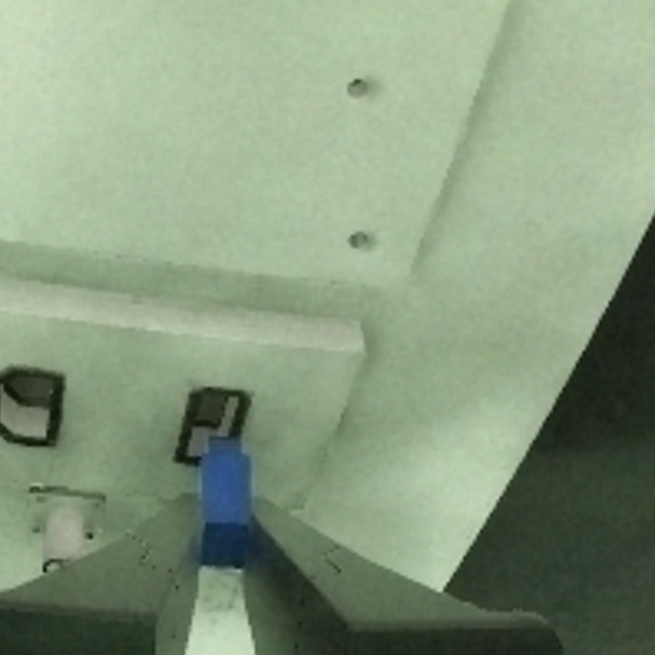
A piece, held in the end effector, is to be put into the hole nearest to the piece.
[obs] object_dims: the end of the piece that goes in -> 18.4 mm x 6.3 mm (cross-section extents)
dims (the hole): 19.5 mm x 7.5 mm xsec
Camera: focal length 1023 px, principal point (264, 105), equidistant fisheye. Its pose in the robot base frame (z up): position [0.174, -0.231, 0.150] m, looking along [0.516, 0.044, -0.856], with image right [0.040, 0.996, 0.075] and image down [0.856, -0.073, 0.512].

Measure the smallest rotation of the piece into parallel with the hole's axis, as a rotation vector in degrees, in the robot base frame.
[1, 23, 0]
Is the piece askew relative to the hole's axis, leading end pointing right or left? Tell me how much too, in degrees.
0°
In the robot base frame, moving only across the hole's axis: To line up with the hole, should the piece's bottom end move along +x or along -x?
-x
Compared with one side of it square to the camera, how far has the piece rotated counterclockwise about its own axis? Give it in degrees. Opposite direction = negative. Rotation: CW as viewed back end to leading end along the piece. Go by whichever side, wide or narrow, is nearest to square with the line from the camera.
-7
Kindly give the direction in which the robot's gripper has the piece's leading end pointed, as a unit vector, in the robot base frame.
[0.40, -0.01, -0.92]
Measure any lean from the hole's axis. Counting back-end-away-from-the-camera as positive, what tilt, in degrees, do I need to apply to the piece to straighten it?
23 degrees
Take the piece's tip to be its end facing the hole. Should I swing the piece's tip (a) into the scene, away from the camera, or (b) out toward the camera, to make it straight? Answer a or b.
b
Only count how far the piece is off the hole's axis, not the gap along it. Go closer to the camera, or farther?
Closer.
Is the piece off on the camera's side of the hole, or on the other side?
the other side
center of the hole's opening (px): (212, 429)
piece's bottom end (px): (220, 476)
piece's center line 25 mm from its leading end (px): (224, 541)
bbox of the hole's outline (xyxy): [185, 394, 240, 461]
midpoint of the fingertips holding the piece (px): (227, 511)
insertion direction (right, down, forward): [-0.07, -0.51, 0.86]
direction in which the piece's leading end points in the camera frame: [-0.07, -0.13, 0.99]
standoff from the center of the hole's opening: 0.0045 m
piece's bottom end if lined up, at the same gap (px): (212, 446)
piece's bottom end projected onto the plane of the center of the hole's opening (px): (219, 459)
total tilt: 23°
